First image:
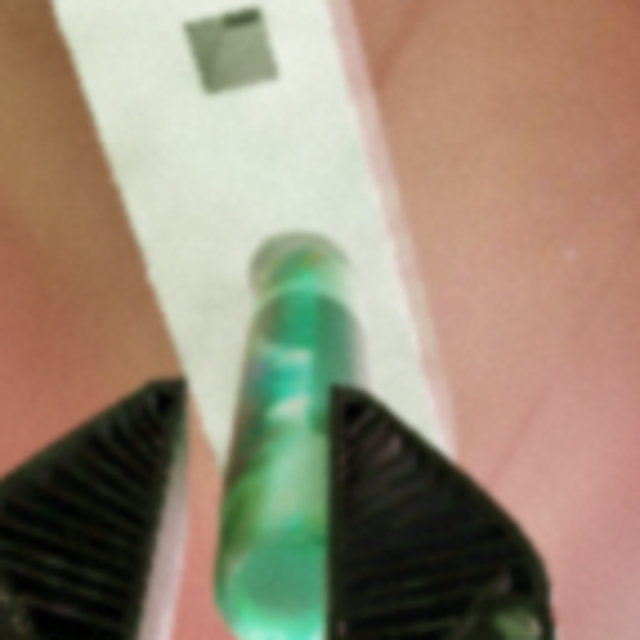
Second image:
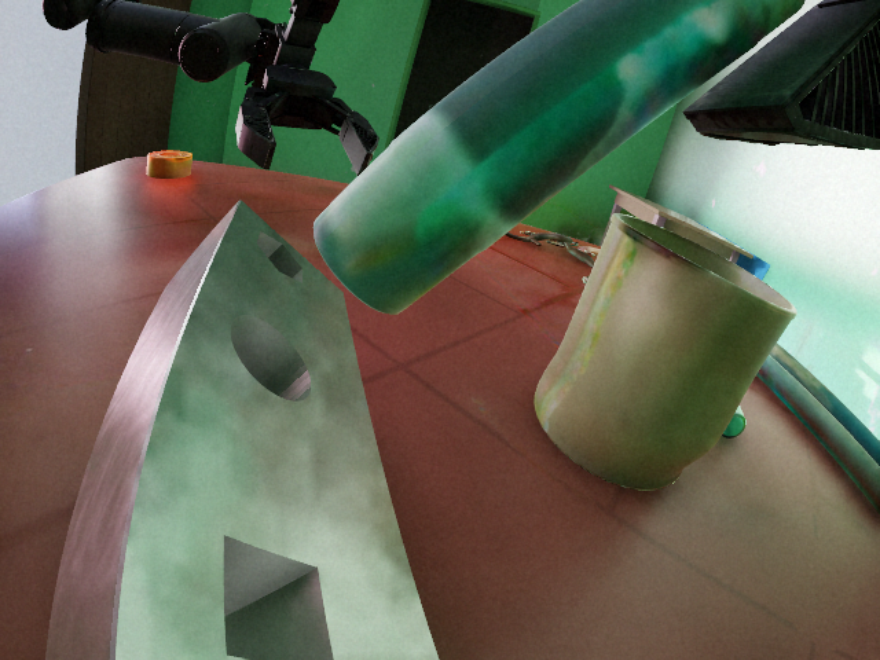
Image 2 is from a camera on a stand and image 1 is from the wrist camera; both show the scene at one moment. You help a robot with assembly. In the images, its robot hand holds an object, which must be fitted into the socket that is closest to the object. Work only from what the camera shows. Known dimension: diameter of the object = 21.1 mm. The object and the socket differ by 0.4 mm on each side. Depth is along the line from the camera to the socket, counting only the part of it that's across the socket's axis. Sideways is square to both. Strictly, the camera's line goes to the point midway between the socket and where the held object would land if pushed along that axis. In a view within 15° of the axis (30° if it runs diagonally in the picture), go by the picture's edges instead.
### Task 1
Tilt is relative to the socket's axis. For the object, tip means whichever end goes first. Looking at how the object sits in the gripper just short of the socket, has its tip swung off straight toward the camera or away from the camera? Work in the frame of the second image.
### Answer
Its tip has swung 8° away from the camera.
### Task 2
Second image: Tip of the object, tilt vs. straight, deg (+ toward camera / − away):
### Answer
-8°
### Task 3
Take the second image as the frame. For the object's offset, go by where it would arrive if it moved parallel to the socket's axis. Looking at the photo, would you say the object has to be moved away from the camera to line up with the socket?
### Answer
Yes
